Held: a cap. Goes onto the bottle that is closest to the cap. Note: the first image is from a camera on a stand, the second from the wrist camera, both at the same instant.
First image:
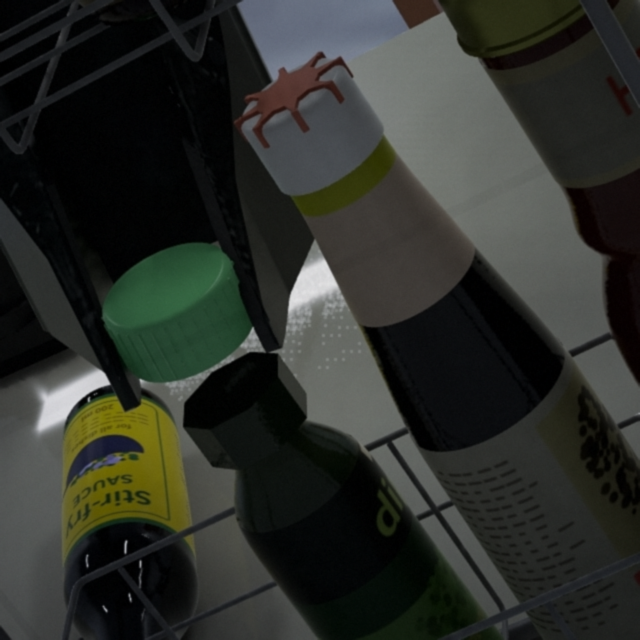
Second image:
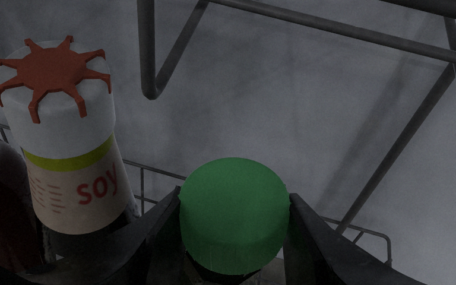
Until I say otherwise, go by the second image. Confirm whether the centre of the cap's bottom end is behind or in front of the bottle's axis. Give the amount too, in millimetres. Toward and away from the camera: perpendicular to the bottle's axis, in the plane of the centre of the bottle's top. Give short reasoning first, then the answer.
The second image: bottom at [232, 227], bottle at [226, 247]
The first image: bottom at [192, 337], bottle at [229, 389]
Let g be the gap along the axis, d the offset away from the second image's camera, and s the offset to the right in the second image
s ≈ 0.3 mm
In the second image it looks 7.3 mm out along the axis: 0.45 g + 0.9 d = 7.3
In the first image it looks 16.6 mm out along the axis: 0.9 g - 0.4 d + 0.17 s = 16.6
Solving: g = 18.0 mm, d = -0.9 mm
Final answer: In front, 0.9 mm
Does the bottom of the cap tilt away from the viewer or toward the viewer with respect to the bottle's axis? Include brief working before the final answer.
Bottom at [232, 227]
10 mm back along its center line: [233, 210]
If it were straight, that would be at [237, 212]
The difference has a component of 1.5 px away from the viewer
At about 2.59 px/mm, that's 1.5 / 2.59 = 0.6 mm
Its back end leans asin(0.6 / 10) = 3° that way, so its bottom points toward the viewer
Final answer: Toward
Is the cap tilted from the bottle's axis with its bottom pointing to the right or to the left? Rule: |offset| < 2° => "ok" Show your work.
Bottom at [232, 227]
10 mm back along its center line: [233, 210]
If it were straight, that would be at [237, 212]
The difference has a component of 4.2 px to the left
At about 3.01 px/mm, that's 4.2 / 3.01 = 1.4 mm
Its back end leans asin(1.4 / 10) = 8° that way, so its bottom points to the right
Final answer: Right
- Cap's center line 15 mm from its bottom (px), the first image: [168, 292]
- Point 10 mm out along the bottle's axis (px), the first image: [209, 361]
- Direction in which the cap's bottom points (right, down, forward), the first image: [0.38, 0.76, 0.52]
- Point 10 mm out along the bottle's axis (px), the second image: [229, 235]
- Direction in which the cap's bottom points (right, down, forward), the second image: [-0.01, 0.72, 0.70]
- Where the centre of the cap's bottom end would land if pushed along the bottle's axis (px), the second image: [226, 249]
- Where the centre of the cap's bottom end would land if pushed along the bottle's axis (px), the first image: [228, 388]
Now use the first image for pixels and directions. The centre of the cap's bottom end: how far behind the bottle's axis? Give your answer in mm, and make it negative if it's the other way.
0.9
